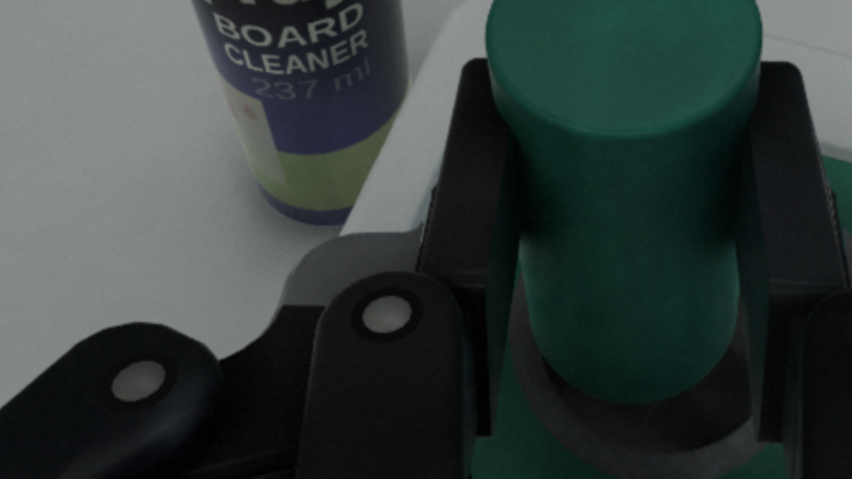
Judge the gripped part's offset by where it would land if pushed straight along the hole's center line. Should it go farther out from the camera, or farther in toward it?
Farther in toward the camera, 1.1 mm.
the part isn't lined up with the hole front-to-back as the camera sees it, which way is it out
back, away from the camera
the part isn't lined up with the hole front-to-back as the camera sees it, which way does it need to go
forward, toward the camera
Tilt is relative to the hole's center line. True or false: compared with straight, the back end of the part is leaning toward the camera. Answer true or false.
false
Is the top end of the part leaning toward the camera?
No
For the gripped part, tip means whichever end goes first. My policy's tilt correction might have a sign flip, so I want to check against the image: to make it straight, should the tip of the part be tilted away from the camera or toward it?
The tip should be tilted away from the camera.
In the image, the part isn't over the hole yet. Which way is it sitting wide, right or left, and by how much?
Left, 4.4 mm
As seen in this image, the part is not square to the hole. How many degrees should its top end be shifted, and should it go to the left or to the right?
7 degrees, to the right
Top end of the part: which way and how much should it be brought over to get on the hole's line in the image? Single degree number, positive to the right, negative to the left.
7°
